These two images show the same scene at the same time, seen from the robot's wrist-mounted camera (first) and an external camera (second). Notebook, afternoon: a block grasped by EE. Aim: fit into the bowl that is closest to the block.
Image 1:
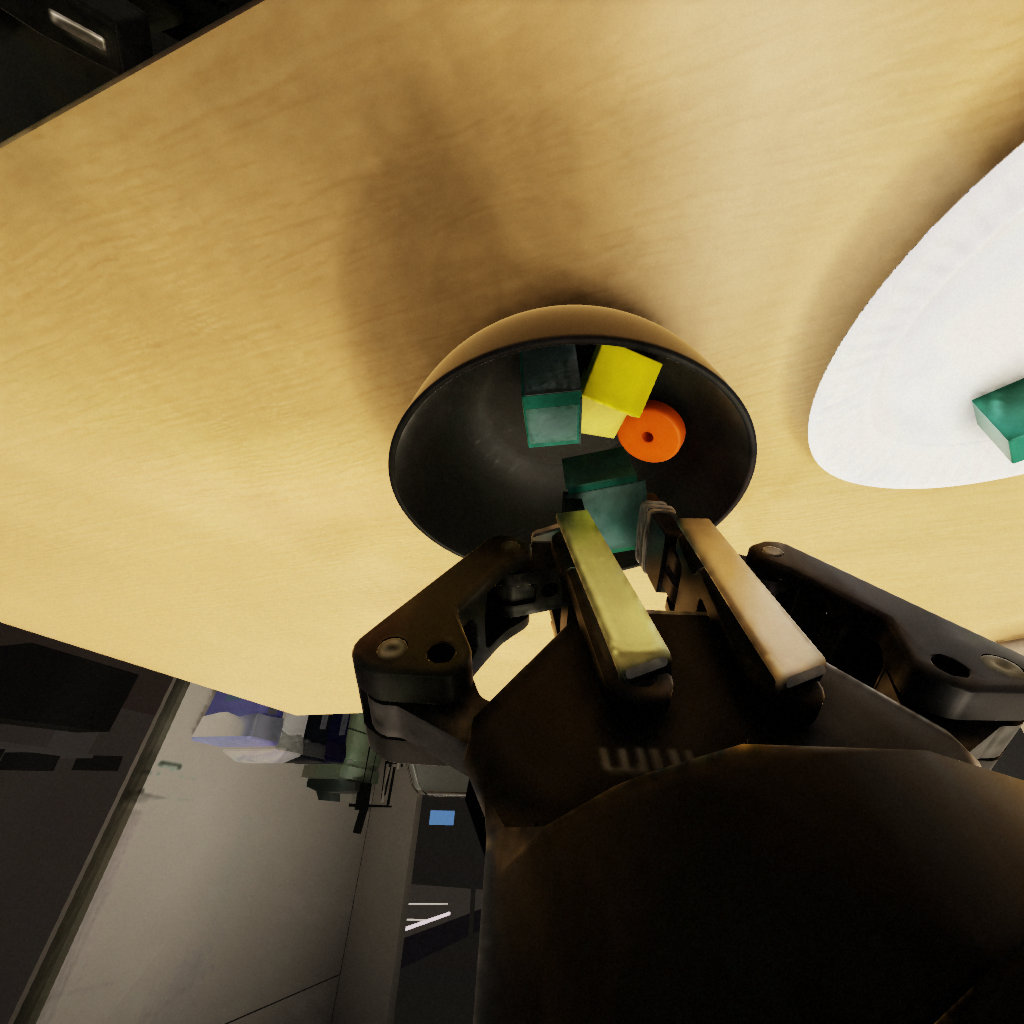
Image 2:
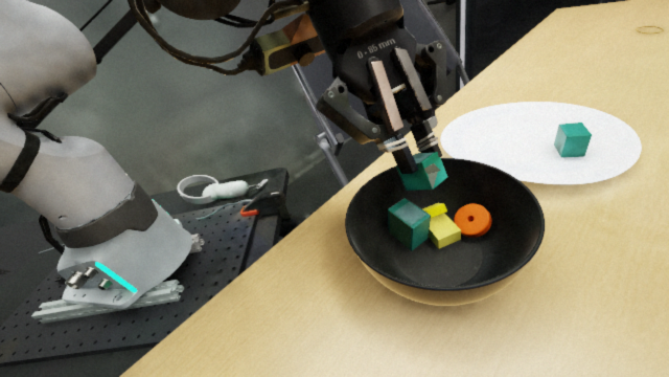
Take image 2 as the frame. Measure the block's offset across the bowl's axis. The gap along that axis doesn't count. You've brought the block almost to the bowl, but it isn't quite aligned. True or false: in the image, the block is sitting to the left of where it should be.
True
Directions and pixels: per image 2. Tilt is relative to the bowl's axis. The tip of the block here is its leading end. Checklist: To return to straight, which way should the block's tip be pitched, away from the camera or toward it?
The tip should be pitched 18° away from the camera.
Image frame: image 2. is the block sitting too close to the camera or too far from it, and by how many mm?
too far from the camera, 23.3 mm
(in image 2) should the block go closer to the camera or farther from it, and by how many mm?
closer to the camera, 23.3 mm
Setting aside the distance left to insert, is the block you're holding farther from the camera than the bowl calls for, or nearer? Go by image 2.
Farther
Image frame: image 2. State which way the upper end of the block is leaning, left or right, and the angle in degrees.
Left, 16 degrees
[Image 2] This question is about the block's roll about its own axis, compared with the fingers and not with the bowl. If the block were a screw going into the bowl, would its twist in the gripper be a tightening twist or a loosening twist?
It would be a loosening twist of 14 degrees.
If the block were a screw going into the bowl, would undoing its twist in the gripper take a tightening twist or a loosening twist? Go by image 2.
It would take a tightening twist of 14 degrees.
